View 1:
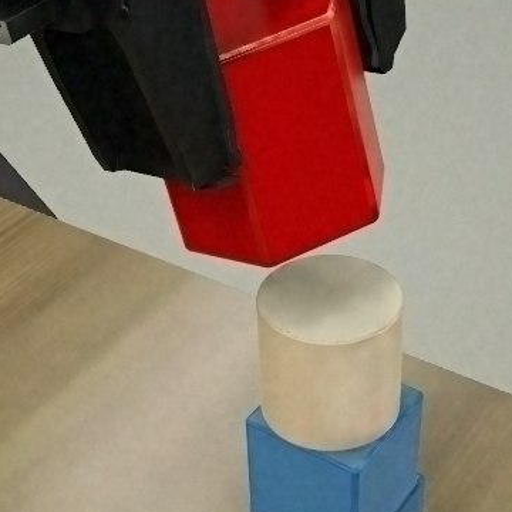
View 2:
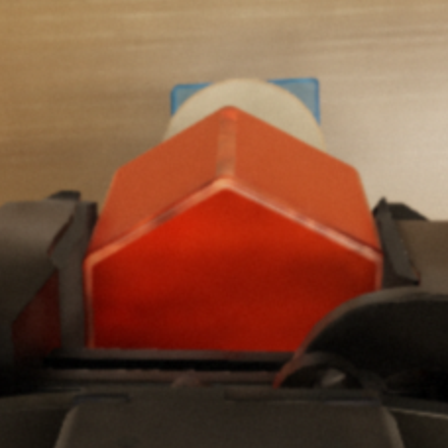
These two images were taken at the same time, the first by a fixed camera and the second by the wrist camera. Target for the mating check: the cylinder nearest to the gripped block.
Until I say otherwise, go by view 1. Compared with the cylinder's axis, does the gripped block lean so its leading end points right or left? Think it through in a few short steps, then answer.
Leading end at (286, 211)
30 mm back along its center line: (249, 66)
If it were straight, that would be at (283, 69)
The difference has a component of 34.8 px left
At about 5.6 px/mm, that's 34.8 / 5.6 = 6.2 mm
Its rear end leans asin(6.2 / 30) = 12° that way, so its leading end points right
So: Right

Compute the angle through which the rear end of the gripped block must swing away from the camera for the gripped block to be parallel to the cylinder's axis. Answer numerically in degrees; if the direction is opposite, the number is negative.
-6

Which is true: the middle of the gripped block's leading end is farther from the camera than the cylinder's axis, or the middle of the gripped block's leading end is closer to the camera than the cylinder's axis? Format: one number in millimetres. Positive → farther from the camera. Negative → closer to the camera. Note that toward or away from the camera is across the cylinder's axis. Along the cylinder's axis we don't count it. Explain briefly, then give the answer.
Leading end at (286, 211), cylinder at (330, 295)
Gap along the axis ≈ 15.8 mm
Pushed straight on, it lands at (288, 277)
Its miss has a component of 19.2 px farther from the camera
Scale that way ≈ 3.02 px/mm
Offset = 19.2 / 3.02 = 6.4 mm
So: +6.4

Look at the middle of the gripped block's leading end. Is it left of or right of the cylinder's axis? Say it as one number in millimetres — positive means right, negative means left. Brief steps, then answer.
Leading end at (286, 211), cylinder at (330, 295)
Gap along the axis ≈ 15.8 mm
Pushed straight on, it lands at (288, 277)
Its miss has a component of 41.6 px left
Scale that way ≈ 5.02 px/mm
Offset = 41.6 / 5.02 = 8.3 mm
So: -8.3
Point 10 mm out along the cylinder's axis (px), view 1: (330, 254)
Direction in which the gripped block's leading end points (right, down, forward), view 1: [0.23, 0.82, 0.52]
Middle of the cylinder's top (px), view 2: (242, 164)
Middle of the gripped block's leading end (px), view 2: (235, 235)
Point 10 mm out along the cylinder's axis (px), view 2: (238, 167)
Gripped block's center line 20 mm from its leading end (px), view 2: (232, 281)
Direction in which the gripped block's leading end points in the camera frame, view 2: [0.03, -0.37, 0.93]
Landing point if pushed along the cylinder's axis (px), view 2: (240, 225)

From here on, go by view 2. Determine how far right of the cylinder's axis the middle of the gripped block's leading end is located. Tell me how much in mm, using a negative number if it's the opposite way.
-0.2
